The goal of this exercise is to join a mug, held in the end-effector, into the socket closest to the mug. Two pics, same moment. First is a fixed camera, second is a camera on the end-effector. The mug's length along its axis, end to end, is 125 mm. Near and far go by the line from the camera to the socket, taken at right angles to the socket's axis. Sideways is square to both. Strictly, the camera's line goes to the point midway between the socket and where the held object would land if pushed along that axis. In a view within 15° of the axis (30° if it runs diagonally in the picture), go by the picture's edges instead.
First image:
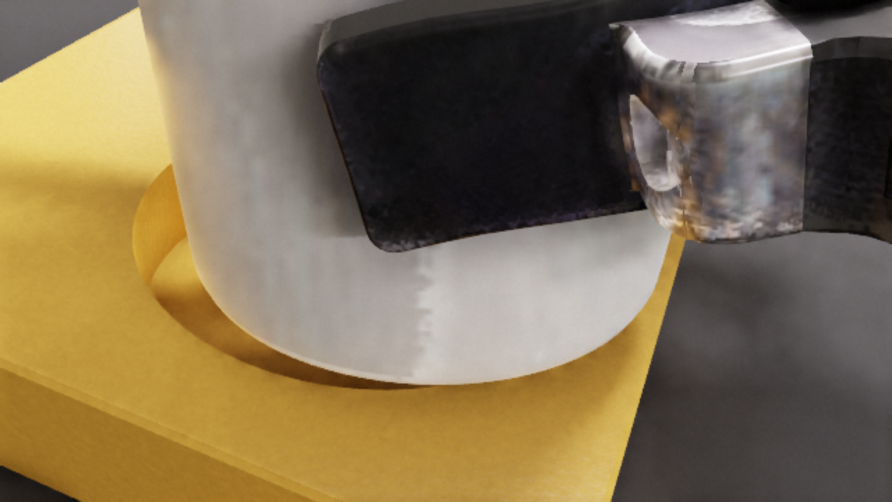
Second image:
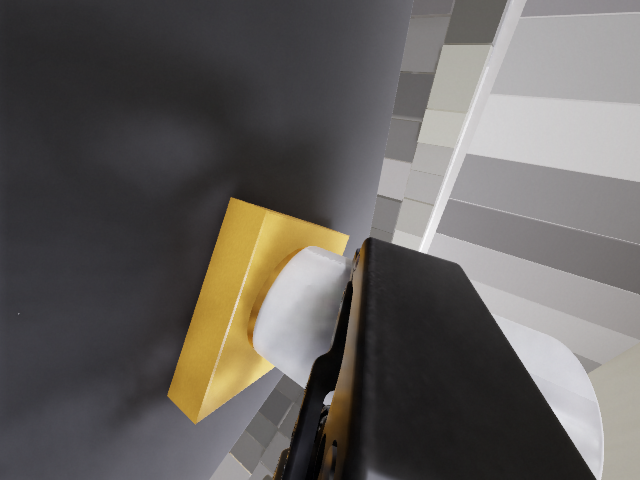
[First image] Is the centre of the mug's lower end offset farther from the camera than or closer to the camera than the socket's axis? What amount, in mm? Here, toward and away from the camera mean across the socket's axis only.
Closer, 10 mm

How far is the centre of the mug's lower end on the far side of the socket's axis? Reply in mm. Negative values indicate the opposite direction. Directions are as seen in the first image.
-10

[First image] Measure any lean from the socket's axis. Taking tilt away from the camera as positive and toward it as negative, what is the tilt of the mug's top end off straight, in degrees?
+5°

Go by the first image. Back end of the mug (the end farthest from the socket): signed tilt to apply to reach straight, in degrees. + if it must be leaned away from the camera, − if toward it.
-5°

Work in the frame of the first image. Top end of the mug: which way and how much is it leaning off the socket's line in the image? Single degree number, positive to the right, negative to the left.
-6°

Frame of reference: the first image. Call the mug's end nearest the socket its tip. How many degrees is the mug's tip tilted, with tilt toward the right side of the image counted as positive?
6°

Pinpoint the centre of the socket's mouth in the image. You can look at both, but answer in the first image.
(366, 227)

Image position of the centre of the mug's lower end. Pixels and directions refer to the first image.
(427, 243)

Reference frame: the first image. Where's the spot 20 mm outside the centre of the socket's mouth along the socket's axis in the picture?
(376, 126)

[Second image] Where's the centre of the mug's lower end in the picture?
(289, 296)

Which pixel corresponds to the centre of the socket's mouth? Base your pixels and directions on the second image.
(289, 297)

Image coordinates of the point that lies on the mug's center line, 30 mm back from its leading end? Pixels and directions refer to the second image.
(332, 319)

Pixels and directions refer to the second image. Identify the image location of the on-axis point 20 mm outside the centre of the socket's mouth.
(314, 311)

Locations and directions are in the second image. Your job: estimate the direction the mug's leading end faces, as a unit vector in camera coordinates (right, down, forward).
[-0.88, -0.38, 0.29]

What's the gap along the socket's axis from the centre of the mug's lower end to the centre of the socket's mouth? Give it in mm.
6 mm

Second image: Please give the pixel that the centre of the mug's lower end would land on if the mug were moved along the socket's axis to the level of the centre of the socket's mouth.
(281, 291)

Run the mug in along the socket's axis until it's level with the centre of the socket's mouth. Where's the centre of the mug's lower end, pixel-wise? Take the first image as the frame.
(422, 272)

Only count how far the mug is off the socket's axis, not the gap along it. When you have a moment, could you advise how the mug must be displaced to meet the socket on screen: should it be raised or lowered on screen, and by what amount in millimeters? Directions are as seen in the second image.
Lowered, 1 mm
